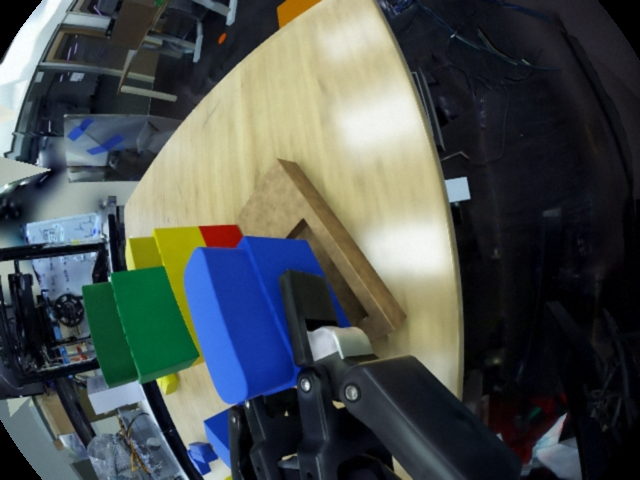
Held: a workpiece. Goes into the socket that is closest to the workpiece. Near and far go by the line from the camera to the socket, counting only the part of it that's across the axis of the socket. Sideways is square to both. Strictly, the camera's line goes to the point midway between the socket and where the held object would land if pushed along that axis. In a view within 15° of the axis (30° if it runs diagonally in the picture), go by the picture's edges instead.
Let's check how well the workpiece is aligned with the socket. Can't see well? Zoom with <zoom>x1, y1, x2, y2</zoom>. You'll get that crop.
<zoom>190, 130, 490, 430</zoom>
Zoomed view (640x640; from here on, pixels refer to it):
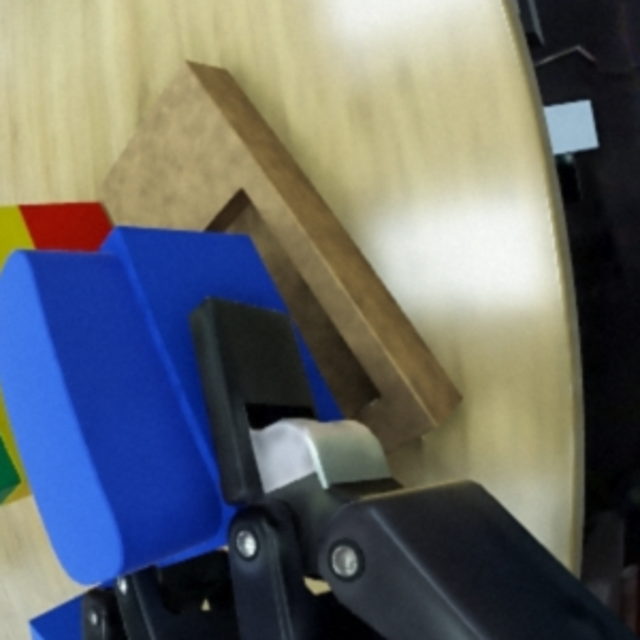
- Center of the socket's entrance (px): x=268, y=321
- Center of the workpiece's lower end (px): x=263, y=377
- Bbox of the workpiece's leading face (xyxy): [181, 233, 373, 514]
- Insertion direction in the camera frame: [0.59, -0.07, 0.80]
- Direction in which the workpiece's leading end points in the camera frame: [0.65, 0.05, 0.76]
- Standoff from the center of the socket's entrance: 12.6 mm
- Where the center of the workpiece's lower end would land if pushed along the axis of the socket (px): x=293, y=364
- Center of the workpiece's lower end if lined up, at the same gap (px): x=237, y=331

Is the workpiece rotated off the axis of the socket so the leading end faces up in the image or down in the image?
Down

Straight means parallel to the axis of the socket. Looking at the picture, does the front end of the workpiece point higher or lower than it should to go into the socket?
lower

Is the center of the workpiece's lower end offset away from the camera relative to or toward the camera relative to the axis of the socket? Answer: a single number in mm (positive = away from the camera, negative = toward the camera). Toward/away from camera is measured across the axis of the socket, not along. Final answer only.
-2.8

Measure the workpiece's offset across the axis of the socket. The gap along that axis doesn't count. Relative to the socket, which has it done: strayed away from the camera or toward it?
toward

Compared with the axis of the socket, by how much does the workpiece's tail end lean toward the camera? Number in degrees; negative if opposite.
-1

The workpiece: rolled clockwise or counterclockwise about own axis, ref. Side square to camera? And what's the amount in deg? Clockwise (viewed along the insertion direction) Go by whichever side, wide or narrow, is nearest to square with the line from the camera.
18° counterclockwise
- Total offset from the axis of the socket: 13.0 mm
